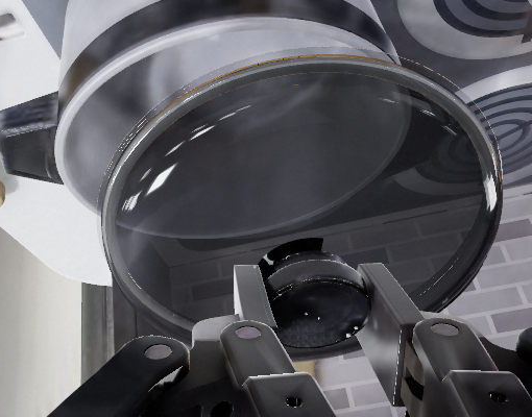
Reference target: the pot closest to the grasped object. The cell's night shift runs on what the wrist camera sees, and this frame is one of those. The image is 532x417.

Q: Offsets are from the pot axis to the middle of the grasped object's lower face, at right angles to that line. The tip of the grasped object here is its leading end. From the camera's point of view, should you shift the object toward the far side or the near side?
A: The far side
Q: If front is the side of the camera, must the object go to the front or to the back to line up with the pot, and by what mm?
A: To the back, 11.9 mm.
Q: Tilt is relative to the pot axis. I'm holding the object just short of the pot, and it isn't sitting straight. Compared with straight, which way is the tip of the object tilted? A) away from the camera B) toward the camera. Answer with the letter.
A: A
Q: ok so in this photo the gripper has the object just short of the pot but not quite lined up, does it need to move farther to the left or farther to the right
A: farther to the left
